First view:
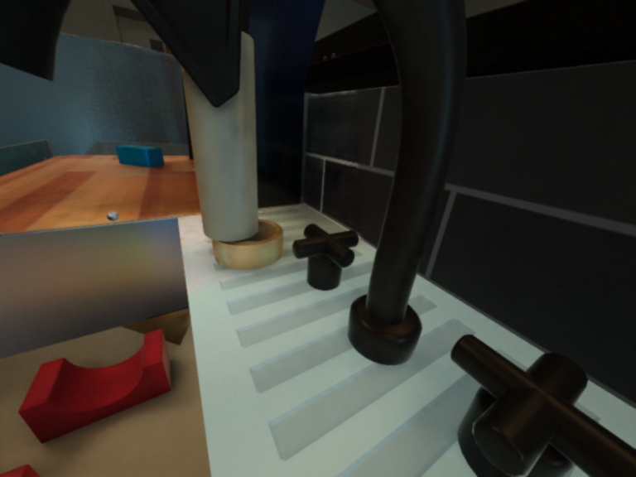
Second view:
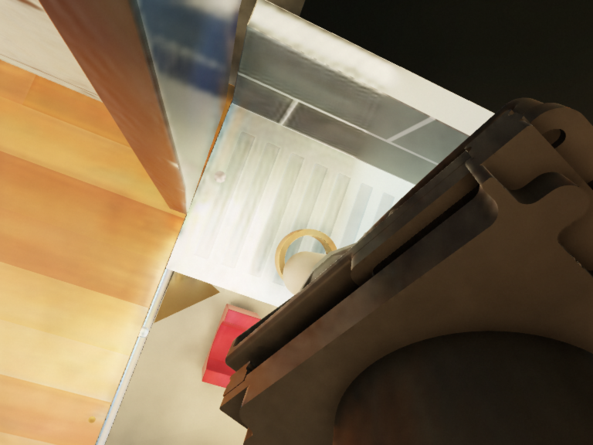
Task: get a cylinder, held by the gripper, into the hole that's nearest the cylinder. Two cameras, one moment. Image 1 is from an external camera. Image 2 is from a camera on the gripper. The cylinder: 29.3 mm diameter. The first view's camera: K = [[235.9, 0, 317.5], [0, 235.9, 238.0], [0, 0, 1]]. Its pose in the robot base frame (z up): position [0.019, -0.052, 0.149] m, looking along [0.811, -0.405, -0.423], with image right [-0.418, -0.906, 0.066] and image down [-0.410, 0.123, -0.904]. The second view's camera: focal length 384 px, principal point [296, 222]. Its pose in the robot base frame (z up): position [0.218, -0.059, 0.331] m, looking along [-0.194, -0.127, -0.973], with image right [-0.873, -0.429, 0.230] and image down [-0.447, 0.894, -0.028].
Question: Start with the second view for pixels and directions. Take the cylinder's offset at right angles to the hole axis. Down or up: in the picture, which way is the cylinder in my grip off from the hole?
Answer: down

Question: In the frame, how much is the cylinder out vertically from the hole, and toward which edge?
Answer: 9 mm, toward the bottom edge
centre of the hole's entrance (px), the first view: [248, 230]
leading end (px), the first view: [232, 230]
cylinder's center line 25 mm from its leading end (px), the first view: [228, 187]
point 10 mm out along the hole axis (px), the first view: [247, 214]
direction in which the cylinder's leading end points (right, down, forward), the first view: [-0.09, 0.89, 0.44]
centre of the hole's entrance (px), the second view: [309, 260]
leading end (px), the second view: [304, 274]
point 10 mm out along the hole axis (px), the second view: [313, 261]
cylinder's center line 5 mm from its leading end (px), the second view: [307, 275]
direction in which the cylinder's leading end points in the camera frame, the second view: [-0.26, 0.03, 0.97]
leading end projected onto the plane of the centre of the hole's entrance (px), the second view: [304, 274]
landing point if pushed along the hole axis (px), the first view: [232, 232]

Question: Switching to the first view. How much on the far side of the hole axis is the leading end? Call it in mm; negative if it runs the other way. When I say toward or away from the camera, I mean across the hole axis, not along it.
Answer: -2

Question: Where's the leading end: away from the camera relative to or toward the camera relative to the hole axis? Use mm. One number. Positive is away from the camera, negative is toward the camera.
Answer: -2

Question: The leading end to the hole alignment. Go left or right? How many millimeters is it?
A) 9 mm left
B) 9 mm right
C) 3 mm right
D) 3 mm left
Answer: B
